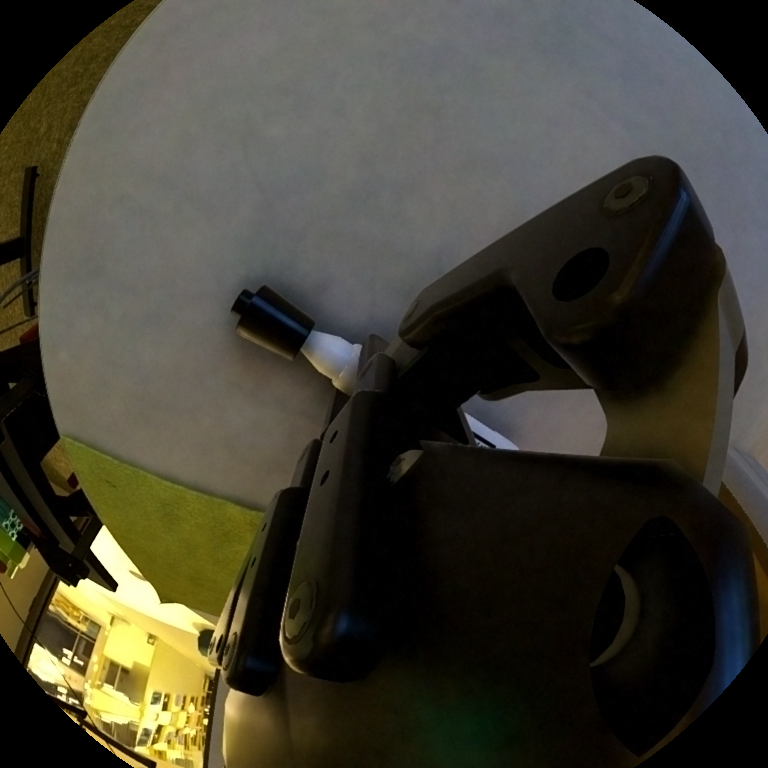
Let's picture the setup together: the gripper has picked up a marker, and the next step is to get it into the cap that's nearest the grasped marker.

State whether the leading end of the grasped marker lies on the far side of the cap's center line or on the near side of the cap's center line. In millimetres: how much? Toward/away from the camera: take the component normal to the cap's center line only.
Unclear from this view: somewhere between 24.0 mm to the near side and 3.0 mm to the far side. I'd look again from closer, or from another side.
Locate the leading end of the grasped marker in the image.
(305,339)
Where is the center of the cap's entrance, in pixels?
(303,341)
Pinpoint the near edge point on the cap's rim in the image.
(304,341)
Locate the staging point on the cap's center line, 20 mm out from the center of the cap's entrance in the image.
(350,369)
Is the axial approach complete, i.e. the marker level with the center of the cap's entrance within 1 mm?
Yes
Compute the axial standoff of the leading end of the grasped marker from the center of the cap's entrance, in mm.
0.3
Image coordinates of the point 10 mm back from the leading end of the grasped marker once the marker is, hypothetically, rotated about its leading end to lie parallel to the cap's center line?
(329,354)
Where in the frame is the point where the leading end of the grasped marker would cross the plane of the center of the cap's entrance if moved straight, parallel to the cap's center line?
(305,339)
